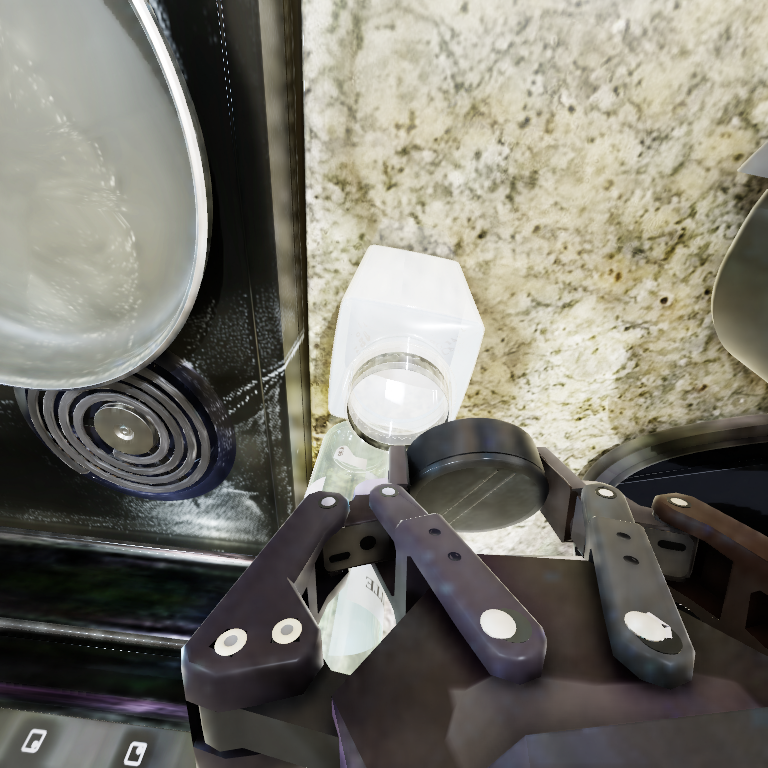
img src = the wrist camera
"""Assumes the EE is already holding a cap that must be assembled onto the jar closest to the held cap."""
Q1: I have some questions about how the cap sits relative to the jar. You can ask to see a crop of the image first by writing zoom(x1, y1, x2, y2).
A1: zoom(210, 260, 610, 660)
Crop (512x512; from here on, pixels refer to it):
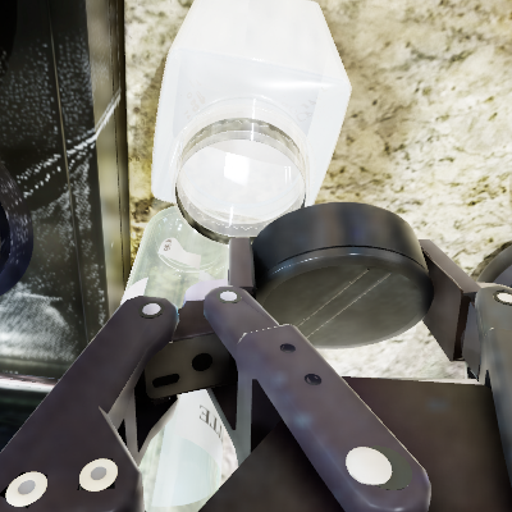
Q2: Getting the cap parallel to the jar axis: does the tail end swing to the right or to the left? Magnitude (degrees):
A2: Left, 1 degree
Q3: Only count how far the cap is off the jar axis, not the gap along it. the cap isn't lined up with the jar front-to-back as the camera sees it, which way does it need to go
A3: forward, toward the camera
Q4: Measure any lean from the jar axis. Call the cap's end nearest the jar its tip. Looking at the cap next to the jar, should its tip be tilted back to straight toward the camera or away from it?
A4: Its tip should be tilted back away from the camera.
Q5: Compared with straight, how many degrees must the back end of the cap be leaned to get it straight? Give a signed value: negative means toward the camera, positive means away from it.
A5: -12°
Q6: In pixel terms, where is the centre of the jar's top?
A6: x=239, y=196
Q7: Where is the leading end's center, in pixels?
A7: x=331, y=255
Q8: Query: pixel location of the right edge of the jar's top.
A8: x=310, y=193
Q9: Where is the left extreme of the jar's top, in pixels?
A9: x=171, y=199
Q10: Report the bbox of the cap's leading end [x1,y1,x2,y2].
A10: [248, 200, 417, 299]
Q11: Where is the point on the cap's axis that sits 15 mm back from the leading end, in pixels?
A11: x=338, y=296
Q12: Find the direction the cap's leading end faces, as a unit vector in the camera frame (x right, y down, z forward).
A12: [0.02, -0.69, 0.73]
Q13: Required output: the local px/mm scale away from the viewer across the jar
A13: 2.3
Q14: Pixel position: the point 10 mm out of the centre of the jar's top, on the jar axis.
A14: x=238, y=214
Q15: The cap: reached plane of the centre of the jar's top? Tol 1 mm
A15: No
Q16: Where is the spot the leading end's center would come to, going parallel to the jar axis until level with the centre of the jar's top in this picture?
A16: x=325, y=224
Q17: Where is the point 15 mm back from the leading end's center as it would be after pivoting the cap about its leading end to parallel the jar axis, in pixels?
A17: x=337, y=290
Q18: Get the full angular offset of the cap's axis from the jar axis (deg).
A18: 12 degrees
